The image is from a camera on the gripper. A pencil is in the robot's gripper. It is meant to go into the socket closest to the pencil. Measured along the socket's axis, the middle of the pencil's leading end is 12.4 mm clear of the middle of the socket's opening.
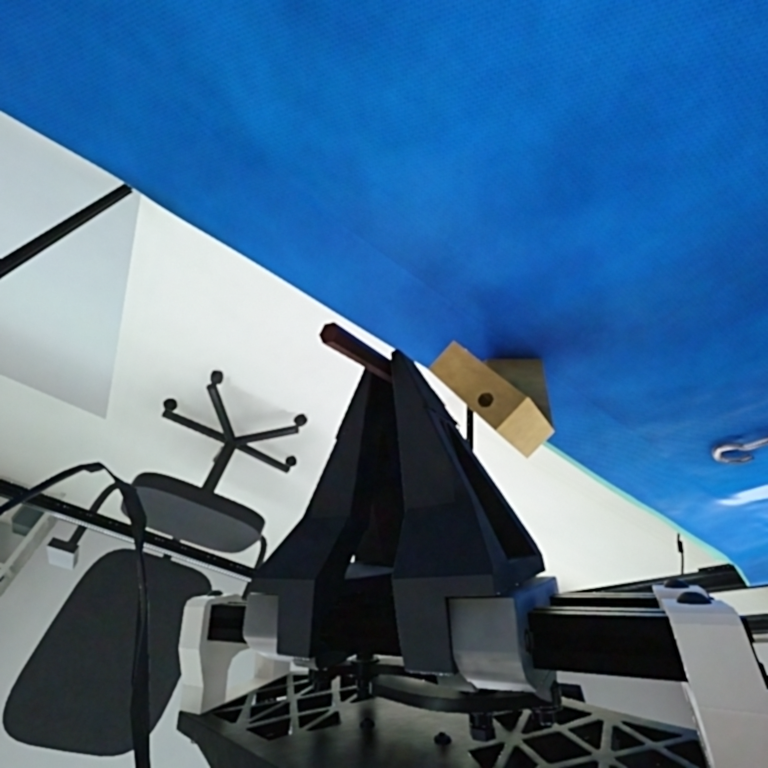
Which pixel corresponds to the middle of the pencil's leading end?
(445, 405)
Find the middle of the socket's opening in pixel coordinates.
(485, 399)
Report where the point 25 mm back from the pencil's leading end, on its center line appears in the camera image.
(424, 392)
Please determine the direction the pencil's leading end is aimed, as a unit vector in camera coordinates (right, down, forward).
[0.50, 0.27, 0.82]
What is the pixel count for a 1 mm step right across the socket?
2.0
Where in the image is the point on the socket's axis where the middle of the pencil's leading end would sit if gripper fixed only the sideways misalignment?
(476, 390)
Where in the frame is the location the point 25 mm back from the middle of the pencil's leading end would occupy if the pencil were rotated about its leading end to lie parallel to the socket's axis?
(421, 386)
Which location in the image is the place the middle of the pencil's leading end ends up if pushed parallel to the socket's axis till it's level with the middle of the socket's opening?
(456, 413)
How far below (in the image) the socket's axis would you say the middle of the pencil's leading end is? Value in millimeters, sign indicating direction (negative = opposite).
3.8
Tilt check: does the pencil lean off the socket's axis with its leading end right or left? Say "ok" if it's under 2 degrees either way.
Left
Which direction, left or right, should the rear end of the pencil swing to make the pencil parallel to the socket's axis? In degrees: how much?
3 degrees left
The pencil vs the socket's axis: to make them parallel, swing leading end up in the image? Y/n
No
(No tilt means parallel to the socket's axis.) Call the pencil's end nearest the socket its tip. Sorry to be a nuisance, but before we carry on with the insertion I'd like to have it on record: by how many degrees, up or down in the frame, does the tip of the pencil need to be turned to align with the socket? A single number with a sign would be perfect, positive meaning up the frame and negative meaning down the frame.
-7°
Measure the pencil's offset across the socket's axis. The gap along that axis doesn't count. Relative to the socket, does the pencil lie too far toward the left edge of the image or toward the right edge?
It lies too far toward the left edge.
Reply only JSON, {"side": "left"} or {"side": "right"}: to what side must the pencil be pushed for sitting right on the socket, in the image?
{"side": "right"}
